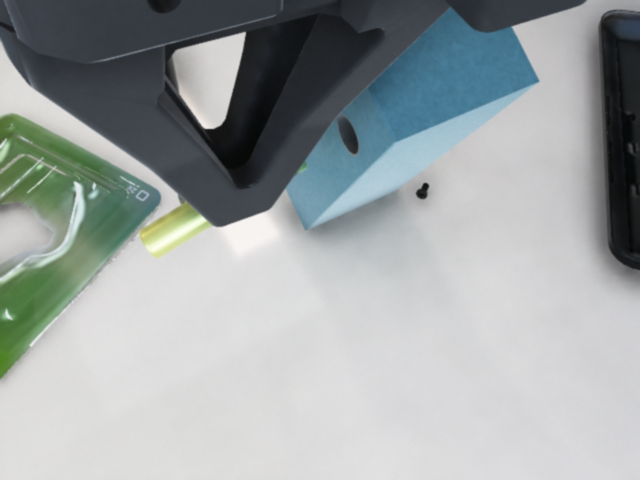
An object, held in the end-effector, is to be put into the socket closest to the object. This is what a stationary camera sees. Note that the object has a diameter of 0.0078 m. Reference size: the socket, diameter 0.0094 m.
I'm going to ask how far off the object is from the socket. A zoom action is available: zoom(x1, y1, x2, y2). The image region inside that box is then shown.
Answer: zoom(270, 80, 370, 180)
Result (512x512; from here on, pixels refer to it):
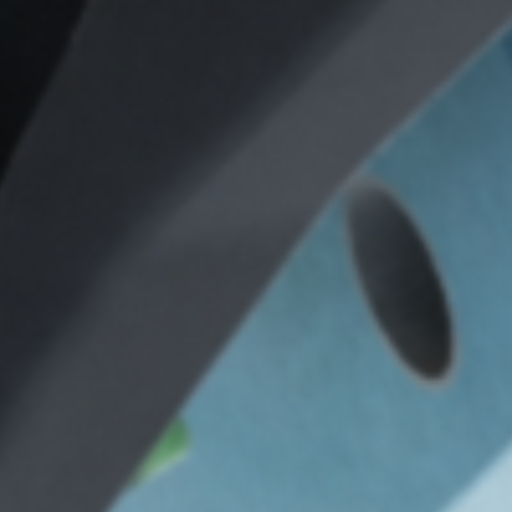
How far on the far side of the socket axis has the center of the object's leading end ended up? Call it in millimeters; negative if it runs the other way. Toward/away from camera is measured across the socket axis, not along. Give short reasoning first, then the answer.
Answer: Leading end at x=167, y=364, socket at x=400, y=283
Gap along the axis ≈ 11.8 mm
Pushed straight in, it lands at x=396, y=271
Its miss has a component of 0.5 px toward the camera
Scale that way ≈ 7.98 px/mm
Offset = 0.5 / 7.98 = 0.1 mm
Final answer: -0.1
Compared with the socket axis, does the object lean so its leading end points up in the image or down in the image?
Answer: Up
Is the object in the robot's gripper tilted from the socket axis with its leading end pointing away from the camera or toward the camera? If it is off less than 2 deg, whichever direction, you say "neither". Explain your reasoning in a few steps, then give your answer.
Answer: If it were straight, the object would be seen about 73° from end-on
It's seen about 87° from end-on
Its back end leans 87 - 73 = 14° away from the camera, so its leading end points toward the camera
Final answer: Toward
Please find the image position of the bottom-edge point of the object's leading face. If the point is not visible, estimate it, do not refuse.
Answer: x=212, y=439
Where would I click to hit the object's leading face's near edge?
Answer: x=173, y=365
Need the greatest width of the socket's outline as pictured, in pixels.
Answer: 207 px
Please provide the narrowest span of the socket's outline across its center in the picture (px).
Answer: 75 px
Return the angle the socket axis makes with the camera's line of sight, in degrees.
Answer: 69 deg
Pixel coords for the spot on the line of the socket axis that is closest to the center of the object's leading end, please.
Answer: x=172, y=376
